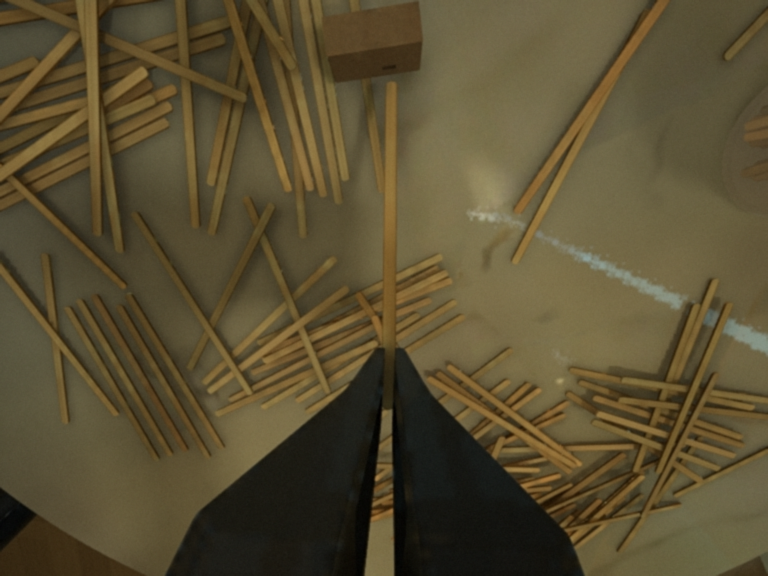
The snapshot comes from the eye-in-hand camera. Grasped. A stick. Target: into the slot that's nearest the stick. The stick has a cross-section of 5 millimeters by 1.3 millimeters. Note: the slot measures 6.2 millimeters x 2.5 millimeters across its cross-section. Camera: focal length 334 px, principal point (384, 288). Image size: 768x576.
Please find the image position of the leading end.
(391, 82)
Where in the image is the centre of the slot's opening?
(389, 67)
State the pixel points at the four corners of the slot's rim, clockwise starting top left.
(381, 66), (396, 64), (396, 68), (382, 70)
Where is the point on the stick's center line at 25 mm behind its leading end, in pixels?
(391, 134)
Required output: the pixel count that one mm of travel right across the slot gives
2.3
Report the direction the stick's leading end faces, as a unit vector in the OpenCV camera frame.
[0.01, -0.98, 0.21]
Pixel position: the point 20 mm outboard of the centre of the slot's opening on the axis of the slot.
(394, 114)
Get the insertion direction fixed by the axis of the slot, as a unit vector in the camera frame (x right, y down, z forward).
[-0.12, -0.99, -0.05]
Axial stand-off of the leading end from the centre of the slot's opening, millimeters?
7.1 mm
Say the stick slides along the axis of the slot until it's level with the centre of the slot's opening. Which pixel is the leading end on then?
(389, 65)
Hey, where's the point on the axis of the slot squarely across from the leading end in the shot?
(391, 84)
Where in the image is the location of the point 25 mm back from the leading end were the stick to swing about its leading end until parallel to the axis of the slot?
(398, 141)
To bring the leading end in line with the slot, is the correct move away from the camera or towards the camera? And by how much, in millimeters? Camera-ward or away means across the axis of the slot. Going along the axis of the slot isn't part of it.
1.1 mm away
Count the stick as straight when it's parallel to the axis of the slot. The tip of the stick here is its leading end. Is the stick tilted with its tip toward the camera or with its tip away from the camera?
It's tilted 16° with its tip away from the camera.
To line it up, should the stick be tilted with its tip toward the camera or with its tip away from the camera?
Tilt it 16° with its tip toward the camera.
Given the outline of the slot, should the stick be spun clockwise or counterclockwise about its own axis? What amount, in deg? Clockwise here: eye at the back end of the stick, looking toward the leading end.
Hard to tell from this view: probably between 17° clockwise and 17° counterclockwise. I'd look again from closer, or from another side.
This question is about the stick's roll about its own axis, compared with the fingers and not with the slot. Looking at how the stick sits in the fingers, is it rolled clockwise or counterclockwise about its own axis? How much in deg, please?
Can't tell exactly from this view: somewhere between 11° clockwise and 23° counterclockwise. A closer look or another angle would help.
